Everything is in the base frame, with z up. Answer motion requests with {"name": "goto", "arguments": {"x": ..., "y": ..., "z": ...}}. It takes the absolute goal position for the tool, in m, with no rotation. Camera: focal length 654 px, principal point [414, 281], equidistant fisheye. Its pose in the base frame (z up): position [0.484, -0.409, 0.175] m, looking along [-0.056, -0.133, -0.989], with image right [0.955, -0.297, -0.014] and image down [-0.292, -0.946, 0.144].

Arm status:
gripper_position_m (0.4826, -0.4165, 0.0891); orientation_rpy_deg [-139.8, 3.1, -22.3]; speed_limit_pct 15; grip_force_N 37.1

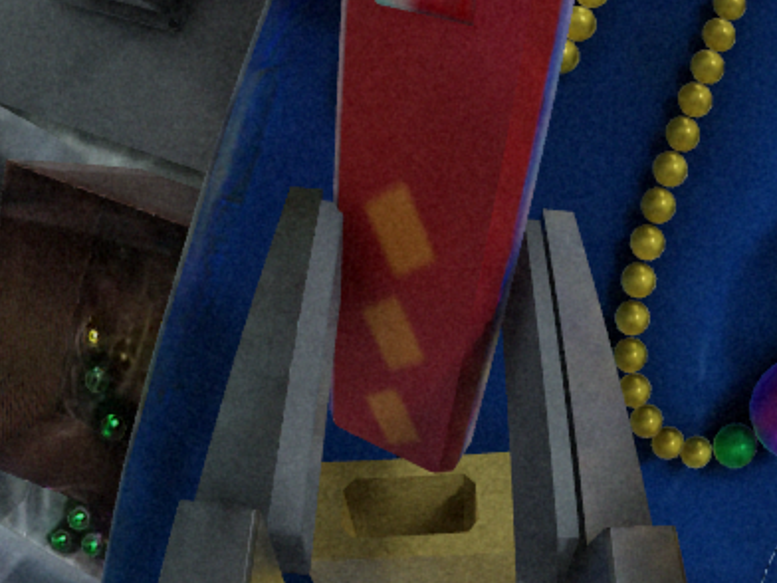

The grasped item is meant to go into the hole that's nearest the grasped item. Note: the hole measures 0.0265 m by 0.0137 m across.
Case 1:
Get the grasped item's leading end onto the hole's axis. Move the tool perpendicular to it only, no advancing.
{"name": "goto", "arguments": {"x": 0.4828, "y": -0.4162, "z": 0.0886}}
